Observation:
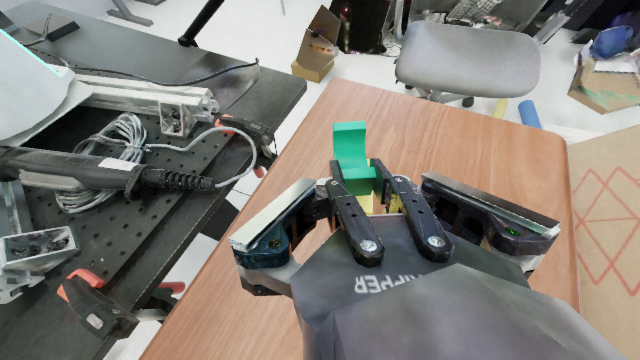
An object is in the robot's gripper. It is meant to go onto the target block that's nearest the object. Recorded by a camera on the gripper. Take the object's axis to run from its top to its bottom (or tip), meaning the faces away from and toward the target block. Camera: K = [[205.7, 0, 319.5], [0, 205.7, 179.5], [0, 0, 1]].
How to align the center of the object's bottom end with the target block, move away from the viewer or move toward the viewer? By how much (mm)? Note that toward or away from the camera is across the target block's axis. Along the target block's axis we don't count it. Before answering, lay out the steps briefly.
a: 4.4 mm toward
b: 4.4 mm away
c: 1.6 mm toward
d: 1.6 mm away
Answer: Bottom at x=350, y=168, target block at x=358, y=182
Gap along the axis ≈ 17.2 mm
Pushed straight on, it lands at x=348, y=177
Its miss has a component of 3.8 px away from the viewer
Scale that way ≈ 0.87 px/mm
Offset = 3.8 / 0.87 = 4.4 mm
Answer: a
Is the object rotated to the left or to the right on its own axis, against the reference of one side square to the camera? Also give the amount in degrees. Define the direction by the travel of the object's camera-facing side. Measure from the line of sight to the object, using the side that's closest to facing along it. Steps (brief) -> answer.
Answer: Across its bottom, its midline runs from x=334, y=169 to x=365, y=167
Square to the camera, that would run from x=334, y=166 to x=365, y=170
So it's rolled about 13° to the right
Answer: right, 13°
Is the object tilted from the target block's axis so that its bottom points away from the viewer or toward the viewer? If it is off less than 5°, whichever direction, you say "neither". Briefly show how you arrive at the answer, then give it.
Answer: If it were straight, the object would be seen about 32° from end-on
It's seen about 35° from end-on
Its top leans 35 - 32 = 3° away from the viewer, so its bottom points toward the viewer
Answer: neither
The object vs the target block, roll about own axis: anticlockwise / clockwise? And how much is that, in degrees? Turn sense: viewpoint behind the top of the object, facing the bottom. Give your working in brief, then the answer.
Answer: Across its bottom, its midline runs from x=334, y=169 to x=365, y=167
Matched to the target block, that would run from x=334, y=166 to x=365, y=169
So it's rolled about 10° anticlockwise
Answer: anticlockwise, 10°
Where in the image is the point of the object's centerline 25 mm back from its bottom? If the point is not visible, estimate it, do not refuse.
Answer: x=352, y=151
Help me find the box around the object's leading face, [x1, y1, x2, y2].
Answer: [332, 142, 371, 197]
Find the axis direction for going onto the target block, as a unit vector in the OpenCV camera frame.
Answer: [0.05, 0.48, 0.88]
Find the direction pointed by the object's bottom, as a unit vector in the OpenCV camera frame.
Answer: [0.05, 0.52, 0.86]
